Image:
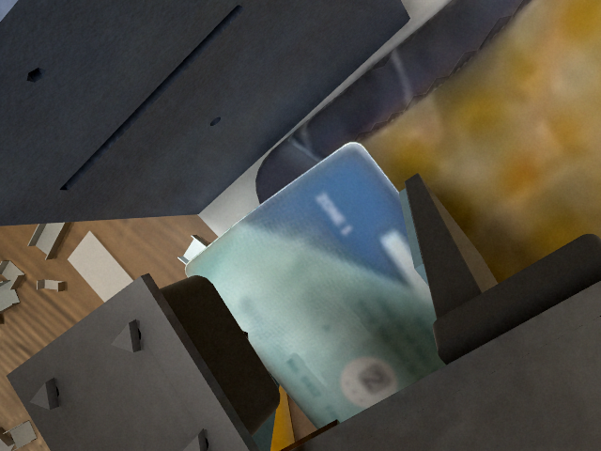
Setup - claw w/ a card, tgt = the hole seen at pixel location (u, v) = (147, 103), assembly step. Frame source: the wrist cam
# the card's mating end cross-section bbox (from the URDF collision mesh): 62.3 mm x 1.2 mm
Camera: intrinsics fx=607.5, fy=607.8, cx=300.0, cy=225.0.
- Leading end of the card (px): (260, 203)
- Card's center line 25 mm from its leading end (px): (317, 274)
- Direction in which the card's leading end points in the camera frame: [-0.62, -0.77, -0.15]
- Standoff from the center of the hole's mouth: 31.8 mm
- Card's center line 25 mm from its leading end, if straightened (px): (317, 277)
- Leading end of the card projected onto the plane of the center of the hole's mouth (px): (192, 114)
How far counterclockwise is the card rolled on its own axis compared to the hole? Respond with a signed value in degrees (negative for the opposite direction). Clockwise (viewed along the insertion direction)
+2
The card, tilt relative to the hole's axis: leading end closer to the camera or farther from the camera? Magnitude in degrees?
18° closer
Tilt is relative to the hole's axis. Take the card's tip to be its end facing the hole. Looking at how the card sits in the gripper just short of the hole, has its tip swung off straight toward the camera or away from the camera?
Its tip has swung 18° toward the camera.
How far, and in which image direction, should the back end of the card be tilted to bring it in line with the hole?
2° to the left
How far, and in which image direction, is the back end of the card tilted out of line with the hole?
2° to the right
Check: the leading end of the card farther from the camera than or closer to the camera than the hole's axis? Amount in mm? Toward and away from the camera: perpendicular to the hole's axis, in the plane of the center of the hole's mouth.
21.0 mm farther
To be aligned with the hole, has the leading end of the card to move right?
No
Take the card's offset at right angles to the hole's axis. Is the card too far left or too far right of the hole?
right
